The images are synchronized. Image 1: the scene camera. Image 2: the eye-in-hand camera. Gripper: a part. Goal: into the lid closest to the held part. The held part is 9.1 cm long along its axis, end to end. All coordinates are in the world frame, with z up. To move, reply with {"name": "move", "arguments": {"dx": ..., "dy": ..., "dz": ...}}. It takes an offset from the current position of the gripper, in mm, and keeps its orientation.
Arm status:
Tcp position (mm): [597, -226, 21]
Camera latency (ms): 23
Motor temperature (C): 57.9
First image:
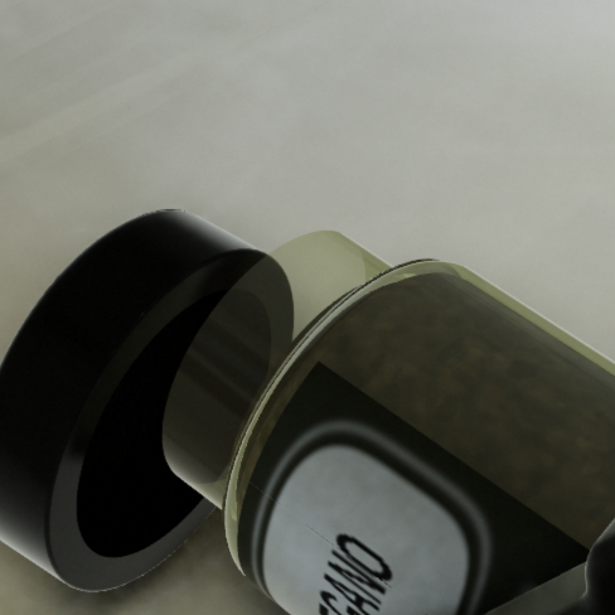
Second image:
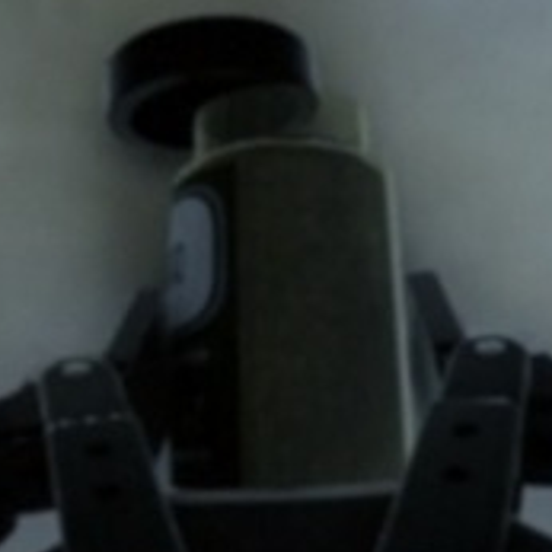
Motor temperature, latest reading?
57.9 C
